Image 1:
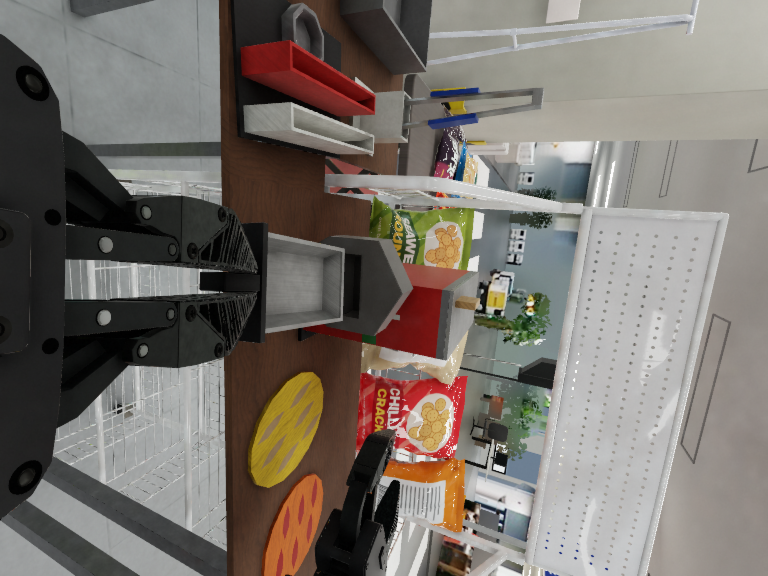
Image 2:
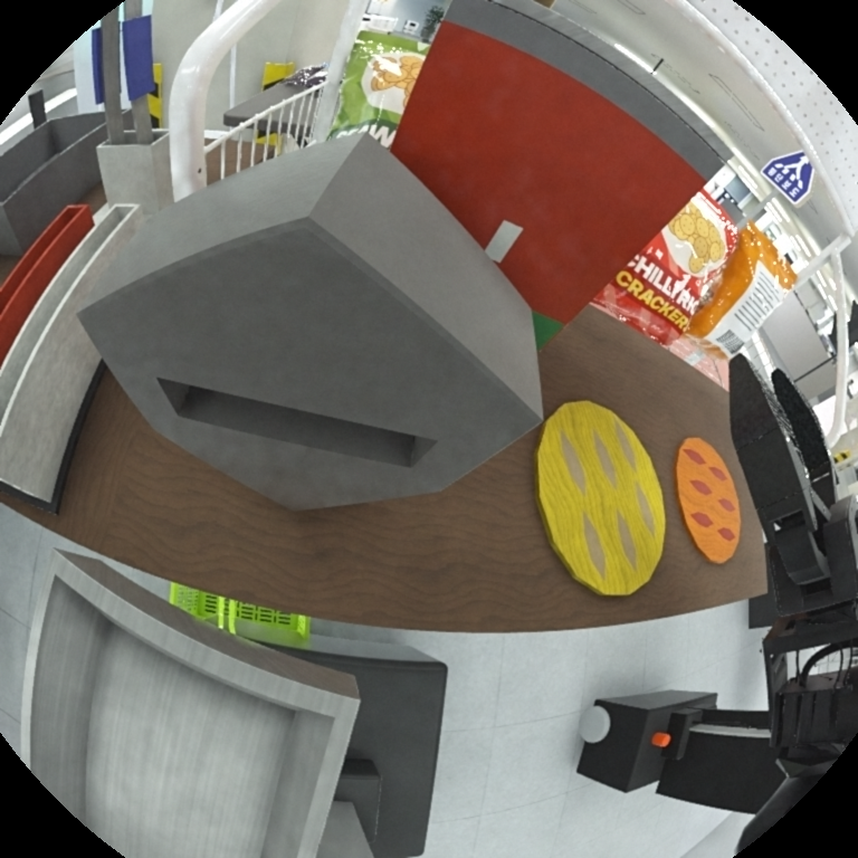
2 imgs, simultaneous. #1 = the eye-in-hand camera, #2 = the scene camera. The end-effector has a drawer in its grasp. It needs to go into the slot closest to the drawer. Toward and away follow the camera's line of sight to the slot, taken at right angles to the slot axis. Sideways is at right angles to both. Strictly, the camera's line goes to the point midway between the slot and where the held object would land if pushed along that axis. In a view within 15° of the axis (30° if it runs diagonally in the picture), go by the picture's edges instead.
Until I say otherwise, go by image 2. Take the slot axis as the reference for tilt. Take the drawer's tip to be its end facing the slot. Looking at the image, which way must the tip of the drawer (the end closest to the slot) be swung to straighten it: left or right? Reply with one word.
left

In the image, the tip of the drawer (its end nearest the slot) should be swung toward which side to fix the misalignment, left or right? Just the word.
left

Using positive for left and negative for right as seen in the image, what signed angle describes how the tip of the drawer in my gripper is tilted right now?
-9.9°

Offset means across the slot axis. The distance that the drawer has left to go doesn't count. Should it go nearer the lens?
No

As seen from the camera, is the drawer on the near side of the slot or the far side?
near

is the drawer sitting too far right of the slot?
no
